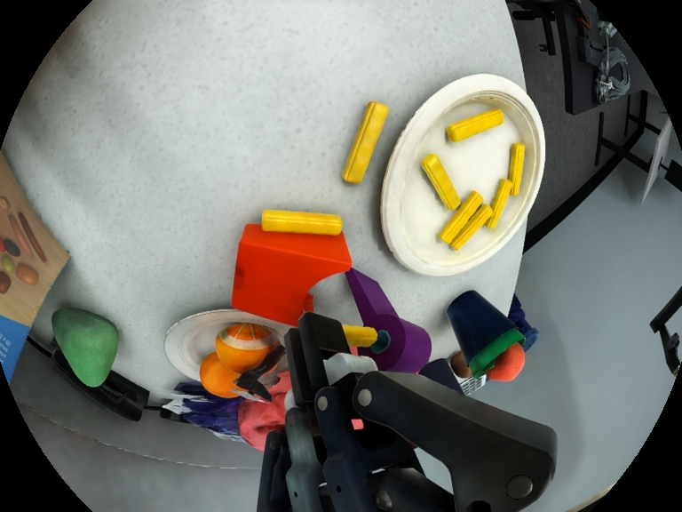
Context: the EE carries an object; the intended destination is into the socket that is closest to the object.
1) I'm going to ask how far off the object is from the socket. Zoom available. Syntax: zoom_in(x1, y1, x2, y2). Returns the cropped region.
zoom_in(330, 290, 430, 390)
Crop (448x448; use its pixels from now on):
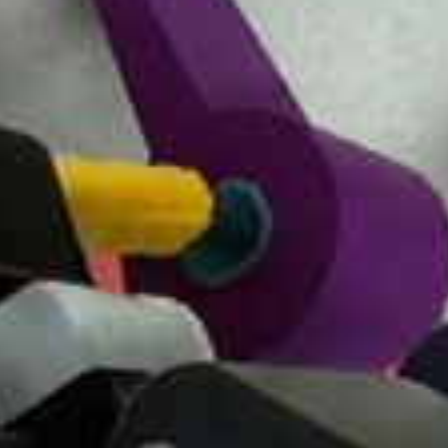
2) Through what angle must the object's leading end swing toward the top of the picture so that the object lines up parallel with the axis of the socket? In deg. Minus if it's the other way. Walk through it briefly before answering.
Leading end at (182, 211)
20 mm back along its center line: (88, 207)
If it were straight, that would be at (86, 182)
The difference has a component of 23.1 px toward the bottom of the picture
At about 7.77 px/mm, that's 23.1 / 7.77 = 3.0 mm
Its rear end leans asin(3.0 / 20) = 9° that way, so its leading end points toward the top of the picture
=> -9
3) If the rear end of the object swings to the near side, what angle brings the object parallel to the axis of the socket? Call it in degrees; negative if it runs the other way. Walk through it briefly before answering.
If it were straight, the object would be seen about 39° from end-on
It's seen about 36° from end-on
Its rear end leans 39 - 36 = 3° to the near side, so its leading end points to the far side
=> -3
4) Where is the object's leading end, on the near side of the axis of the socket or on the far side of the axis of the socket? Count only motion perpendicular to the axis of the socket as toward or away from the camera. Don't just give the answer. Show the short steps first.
Leading end at (182, 211), socket at (222, 232)
Gap along the axis ≈ 8.0 mm
Pushed straight in, it lands at (216, 220)
Its miss has a component of 9.7 px to the far side
Scale that way ≈ 5.48 px/mm
Offset = 9.7 / 5.48 = 1.8 mm
=> Far side
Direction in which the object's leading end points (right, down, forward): [0.68, 0.27, 0.68]
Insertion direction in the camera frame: [0.69, 0.41, 0.59]
